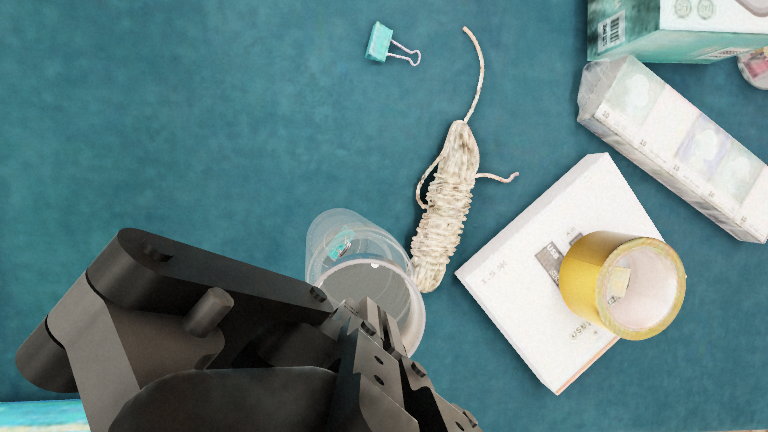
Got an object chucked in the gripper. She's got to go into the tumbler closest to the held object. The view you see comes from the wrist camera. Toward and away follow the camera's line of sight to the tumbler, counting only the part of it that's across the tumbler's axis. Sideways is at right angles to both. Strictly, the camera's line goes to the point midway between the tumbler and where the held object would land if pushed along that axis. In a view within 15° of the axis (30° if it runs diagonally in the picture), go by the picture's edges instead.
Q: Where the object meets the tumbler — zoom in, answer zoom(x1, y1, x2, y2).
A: zoom(260, 160, 480, 380)
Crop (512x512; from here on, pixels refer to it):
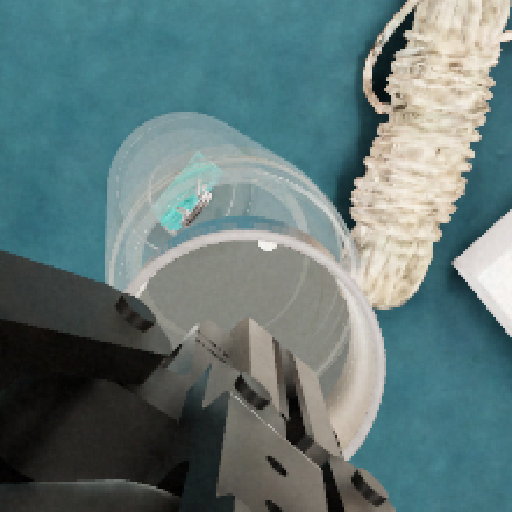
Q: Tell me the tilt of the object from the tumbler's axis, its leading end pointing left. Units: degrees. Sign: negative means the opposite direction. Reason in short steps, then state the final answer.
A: Leading end at (242, 332)
10 mm back along its center line: (242, 349)
If it were straight, that would be at (249, 348)
The difference has a component of 6.5 px left
At about 5.37 px/mm, that's 6.5 / 5.37 = 1.2 mm
Its rear end leans asin(1.2 / 10) = 7° that way, so its leading end points right
Answer: -7
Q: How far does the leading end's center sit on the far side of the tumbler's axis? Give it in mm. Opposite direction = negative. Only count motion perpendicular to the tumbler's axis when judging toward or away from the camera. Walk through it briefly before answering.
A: Leading end at (242, 332), tumbler at (241, 291)
Gap along the axis ≈ 42.2 mm
Pushed straight in, it lands at (218, 281)
Its miss has a component of 19.8 px to the near side
Scale that way ≈ 3.96 px/mm
Offset = 19.8 / 3.96 = 5.0 mm
Answer: -5.0
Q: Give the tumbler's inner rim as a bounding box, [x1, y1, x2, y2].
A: [129, 182, 348, 398]
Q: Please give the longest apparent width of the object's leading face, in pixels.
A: 239 px
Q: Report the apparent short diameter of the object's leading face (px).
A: 231 px
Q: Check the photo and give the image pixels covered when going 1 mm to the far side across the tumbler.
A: 3.9
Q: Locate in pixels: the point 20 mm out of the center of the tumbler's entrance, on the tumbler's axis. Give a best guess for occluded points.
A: (253, 314)
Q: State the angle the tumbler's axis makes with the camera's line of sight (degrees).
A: 17°
